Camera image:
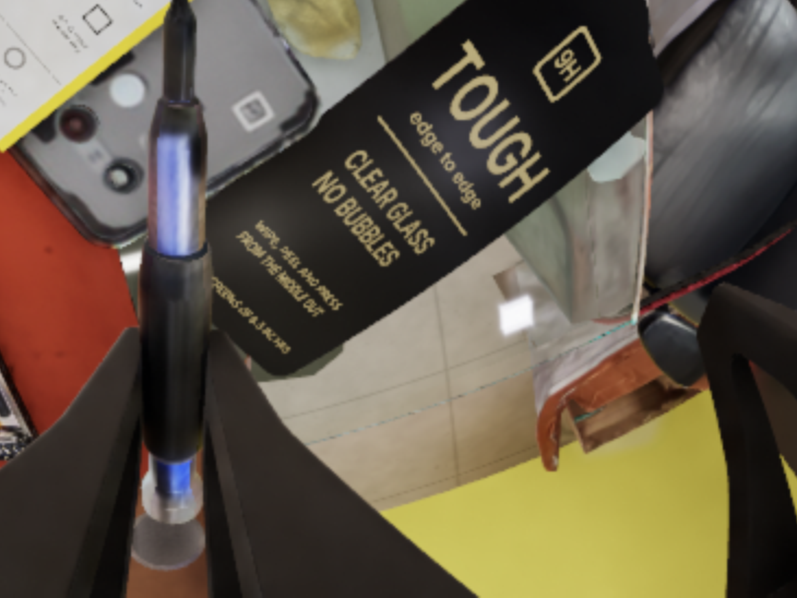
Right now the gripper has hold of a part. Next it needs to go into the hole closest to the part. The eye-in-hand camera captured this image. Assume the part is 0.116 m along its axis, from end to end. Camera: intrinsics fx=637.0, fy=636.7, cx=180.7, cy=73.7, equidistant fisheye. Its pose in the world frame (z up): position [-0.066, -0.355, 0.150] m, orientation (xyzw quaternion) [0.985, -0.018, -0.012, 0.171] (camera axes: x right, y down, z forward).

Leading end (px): [172, 502]
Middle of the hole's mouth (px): [165, 538]
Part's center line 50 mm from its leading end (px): [174, 333]
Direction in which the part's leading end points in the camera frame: [-0.01, 0.95, 0.32]
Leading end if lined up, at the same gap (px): [158, 481]
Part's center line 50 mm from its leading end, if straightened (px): [157, 336]
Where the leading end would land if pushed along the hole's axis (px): [178, 557]
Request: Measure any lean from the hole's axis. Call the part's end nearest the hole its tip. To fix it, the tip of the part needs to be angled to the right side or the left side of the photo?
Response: It needs to be angled to the right side.
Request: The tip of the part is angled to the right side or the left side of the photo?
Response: It is angled to the left side.
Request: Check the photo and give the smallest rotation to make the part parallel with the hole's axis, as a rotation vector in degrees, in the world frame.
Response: [1, 0, 3]
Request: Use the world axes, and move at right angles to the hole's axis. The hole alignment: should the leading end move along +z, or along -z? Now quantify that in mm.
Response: -z, 5.6 mm
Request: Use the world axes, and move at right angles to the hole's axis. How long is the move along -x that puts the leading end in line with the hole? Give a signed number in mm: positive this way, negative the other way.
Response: 3.1
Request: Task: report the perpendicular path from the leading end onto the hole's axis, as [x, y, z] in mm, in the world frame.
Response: [-3.1, 0.0, -5.6]
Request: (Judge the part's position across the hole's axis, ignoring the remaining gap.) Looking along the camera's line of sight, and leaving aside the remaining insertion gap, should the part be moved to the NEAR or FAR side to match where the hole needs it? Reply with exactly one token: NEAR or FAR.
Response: FAR
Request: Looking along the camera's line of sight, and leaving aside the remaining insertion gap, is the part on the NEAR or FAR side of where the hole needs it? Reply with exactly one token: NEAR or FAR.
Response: NEAR
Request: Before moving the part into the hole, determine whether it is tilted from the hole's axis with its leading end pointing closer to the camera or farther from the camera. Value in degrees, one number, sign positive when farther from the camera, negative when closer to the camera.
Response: 0
